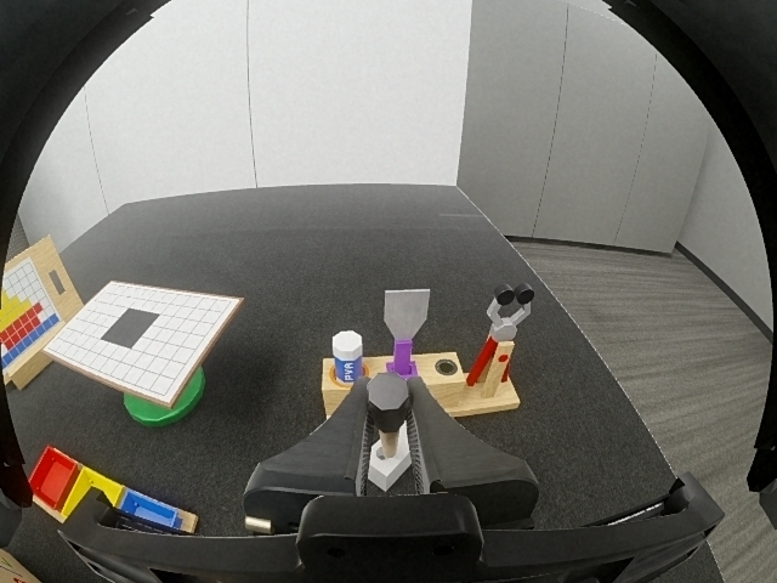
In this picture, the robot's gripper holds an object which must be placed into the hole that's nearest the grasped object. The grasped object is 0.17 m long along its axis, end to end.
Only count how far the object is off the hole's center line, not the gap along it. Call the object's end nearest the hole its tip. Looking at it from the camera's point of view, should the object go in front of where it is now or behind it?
behind

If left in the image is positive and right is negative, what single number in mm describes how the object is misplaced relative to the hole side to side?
-5 mm

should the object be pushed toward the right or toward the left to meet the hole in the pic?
toward the left

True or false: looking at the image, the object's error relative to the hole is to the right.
True

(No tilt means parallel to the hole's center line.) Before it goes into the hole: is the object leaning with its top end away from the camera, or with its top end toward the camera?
toward

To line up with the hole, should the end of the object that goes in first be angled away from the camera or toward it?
toward

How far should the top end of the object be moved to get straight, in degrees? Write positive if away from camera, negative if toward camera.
+21°
